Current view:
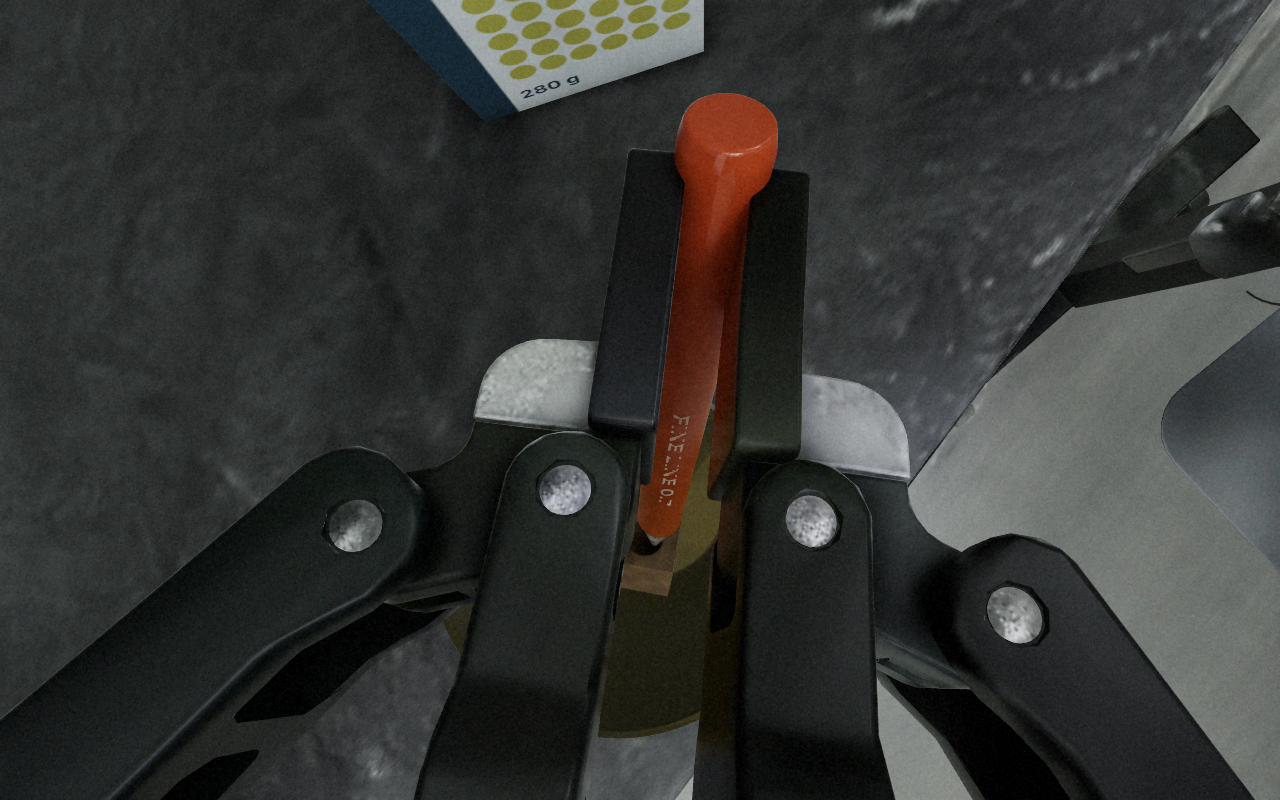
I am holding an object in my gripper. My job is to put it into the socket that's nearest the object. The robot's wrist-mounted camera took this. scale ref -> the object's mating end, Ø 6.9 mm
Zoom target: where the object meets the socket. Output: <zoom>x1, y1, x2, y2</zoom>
<zoom>570, 470, 700, 600</zoom>
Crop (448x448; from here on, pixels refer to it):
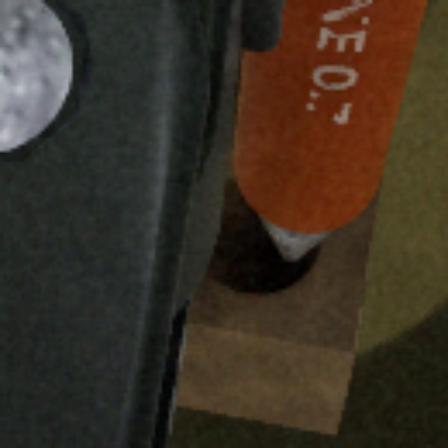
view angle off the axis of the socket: 24.3°
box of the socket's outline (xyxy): [189, 169, 322, 294]
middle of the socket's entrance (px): [255, 231]
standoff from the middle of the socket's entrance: 1 mm
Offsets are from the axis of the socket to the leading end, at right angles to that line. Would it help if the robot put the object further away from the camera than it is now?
Yes
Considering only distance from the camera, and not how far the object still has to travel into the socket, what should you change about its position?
Move it farther from the camera
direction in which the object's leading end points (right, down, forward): [-0.04, 0.51, 0.86]
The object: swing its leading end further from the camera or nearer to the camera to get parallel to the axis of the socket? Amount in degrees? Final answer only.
5.0° nearer
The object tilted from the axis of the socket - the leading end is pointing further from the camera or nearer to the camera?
further
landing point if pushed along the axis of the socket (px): [290, 258]
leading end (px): [290, 254]
